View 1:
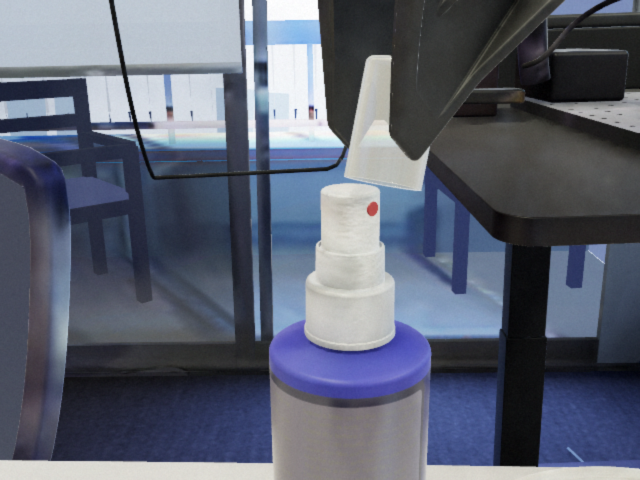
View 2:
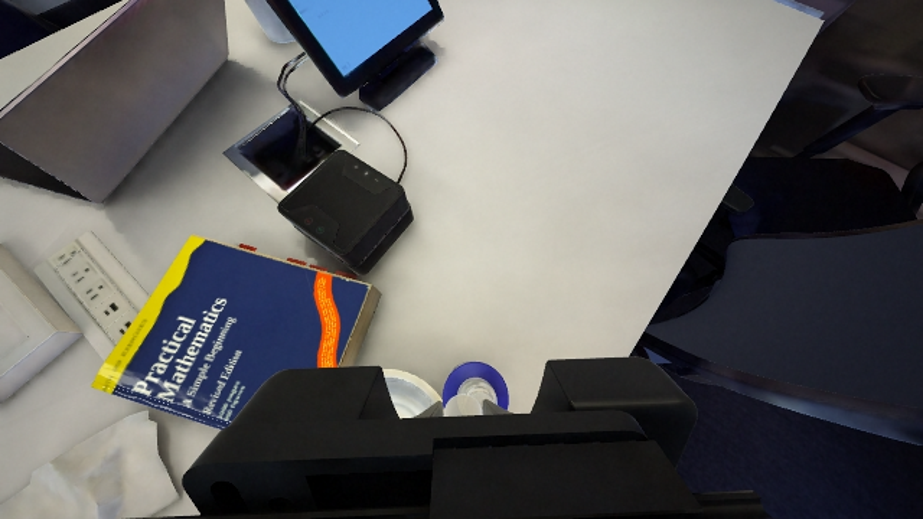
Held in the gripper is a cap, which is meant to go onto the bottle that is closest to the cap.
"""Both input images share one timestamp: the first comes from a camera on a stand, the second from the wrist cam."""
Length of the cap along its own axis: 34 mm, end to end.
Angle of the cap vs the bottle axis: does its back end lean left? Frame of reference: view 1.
No
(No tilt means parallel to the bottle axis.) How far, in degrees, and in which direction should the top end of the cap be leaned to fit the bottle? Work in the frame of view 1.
10.5° to the left
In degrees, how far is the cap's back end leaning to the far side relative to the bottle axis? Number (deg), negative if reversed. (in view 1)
8.8
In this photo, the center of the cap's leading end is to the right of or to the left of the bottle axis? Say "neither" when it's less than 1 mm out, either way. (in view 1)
Right
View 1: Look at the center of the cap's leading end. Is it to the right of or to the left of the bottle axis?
Right
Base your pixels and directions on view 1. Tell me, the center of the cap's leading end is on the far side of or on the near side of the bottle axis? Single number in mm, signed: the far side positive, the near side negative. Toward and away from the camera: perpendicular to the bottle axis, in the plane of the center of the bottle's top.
-5.7
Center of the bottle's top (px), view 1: (350, 188)
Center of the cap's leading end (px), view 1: (382, 183)
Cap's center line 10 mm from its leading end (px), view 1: (389, 148)
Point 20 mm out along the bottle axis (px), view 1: (350, 119)
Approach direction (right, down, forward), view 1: [0.02, 0.96, 0.29]
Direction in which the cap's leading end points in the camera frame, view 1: [-0.17, 0.97, 0.15]
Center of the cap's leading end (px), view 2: (463, 414)
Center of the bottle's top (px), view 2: (480, 407)
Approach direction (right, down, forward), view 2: [-0.02, 0.35, 0.94]
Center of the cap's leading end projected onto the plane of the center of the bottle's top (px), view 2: (463, 413)
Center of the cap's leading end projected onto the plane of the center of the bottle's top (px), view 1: (382, 193)
